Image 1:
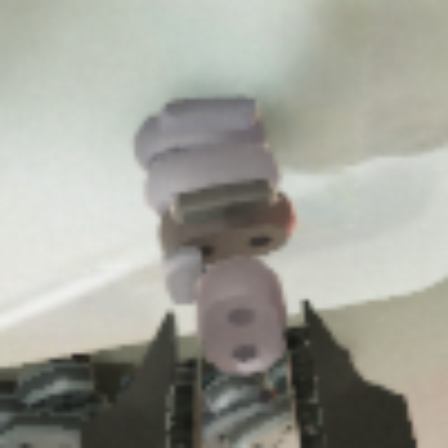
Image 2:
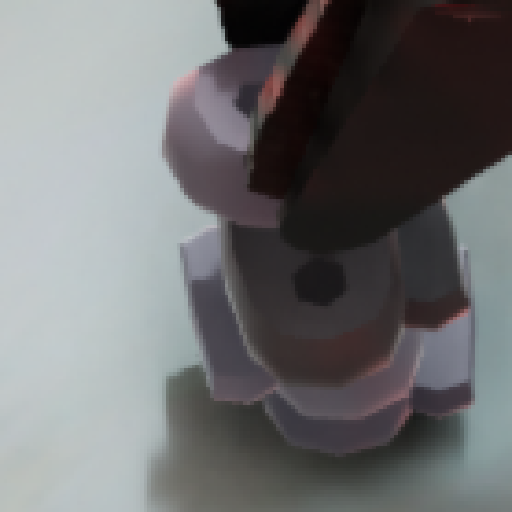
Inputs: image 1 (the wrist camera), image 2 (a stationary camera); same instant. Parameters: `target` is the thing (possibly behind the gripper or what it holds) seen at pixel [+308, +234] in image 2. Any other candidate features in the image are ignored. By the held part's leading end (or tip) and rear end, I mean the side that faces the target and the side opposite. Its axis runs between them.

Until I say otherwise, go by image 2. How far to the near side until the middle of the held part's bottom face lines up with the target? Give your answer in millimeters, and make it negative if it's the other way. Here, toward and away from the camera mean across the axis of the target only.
0.2
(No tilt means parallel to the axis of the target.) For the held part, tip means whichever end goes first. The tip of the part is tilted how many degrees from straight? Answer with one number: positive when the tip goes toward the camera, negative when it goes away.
+8.1°
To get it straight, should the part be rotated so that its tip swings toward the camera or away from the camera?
Away from the camera
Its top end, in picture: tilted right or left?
right
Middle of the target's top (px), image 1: (231, 246)
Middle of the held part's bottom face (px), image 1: (239, 298)
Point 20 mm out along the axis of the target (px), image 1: (254, 366)
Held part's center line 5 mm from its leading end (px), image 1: (241, 323)
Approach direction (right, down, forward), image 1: [-0.19, -0.83, 0.52]
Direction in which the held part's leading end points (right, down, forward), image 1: [-0.08, -0.66, 0.74]
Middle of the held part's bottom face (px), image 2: (302, 168)
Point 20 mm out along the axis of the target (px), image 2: (296, 81)
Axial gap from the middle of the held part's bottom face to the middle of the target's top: 8.8 mm
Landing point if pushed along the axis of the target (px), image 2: (307, 232)
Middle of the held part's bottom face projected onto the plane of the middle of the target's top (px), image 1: (230, 246)
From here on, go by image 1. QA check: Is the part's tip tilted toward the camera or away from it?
The tip is tilted 16.4° away from the camera.
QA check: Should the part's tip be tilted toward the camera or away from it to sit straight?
The tip should be tilted 16.4° toward the camera.
